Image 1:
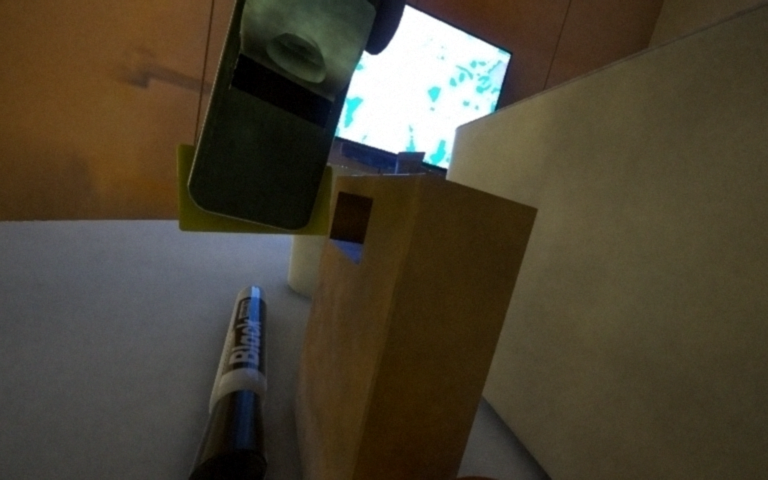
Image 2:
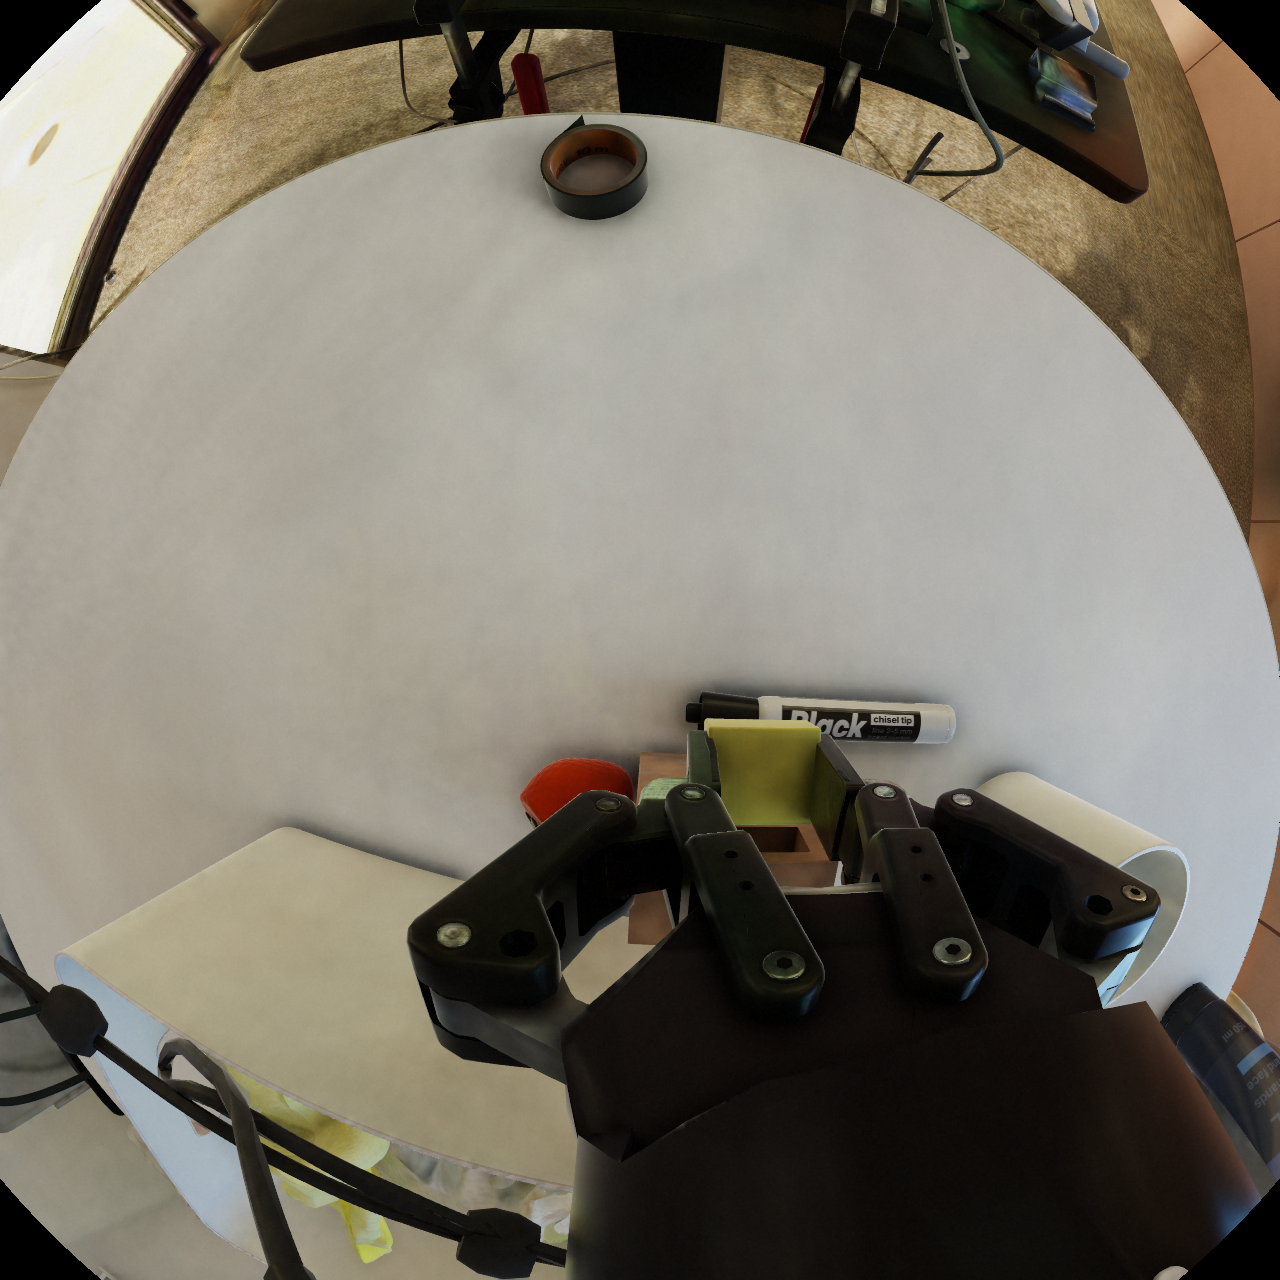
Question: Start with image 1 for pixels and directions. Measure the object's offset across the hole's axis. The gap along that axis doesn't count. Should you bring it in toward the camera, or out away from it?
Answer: Out away from it

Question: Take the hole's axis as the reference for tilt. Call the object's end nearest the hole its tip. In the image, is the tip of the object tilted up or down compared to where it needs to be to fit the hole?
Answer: up

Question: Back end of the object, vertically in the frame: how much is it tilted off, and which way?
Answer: 7°, down

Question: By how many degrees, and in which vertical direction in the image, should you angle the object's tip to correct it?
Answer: 7° down

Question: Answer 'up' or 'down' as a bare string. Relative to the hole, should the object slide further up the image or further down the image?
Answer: down
